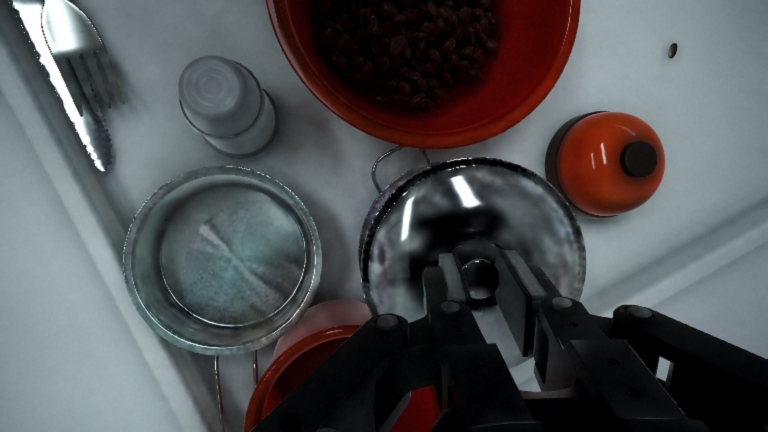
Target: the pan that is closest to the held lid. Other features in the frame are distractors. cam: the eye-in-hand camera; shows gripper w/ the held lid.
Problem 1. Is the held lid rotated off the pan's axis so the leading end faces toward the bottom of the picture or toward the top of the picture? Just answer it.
Up

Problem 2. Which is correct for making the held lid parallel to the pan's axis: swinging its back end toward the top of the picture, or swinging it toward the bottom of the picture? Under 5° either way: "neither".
Up

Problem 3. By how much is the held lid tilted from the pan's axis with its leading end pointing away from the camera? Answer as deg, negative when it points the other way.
6

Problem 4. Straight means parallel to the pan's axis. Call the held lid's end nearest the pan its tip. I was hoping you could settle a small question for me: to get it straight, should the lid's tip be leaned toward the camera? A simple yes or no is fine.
Yes

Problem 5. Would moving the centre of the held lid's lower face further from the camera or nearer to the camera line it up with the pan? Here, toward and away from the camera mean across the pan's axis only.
Further

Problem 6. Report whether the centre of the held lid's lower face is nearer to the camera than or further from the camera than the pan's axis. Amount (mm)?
Nearer, 8.7 mm

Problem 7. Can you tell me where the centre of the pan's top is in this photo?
(448,251)

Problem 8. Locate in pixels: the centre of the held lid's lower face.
(472,270)

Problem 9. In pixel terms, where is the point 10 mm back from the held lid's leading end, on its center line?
(478,277)

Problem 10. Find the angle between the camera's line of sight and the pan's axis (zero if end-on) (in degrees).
19°

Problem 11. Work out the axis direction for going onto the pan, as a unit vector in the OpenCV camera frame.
[-0.17, -0.02, 0.99]

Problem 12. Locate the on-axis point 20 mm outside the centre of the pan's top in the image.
(460,256)

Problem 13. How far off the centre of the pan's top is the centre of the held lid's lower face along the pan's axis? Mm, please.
61.6 mm

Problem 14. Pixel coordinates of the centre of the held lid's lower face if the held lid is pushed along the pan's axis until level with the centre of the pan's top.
(431,253)

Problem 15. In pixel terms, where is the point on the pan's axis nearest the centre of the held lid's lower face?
(495,267)
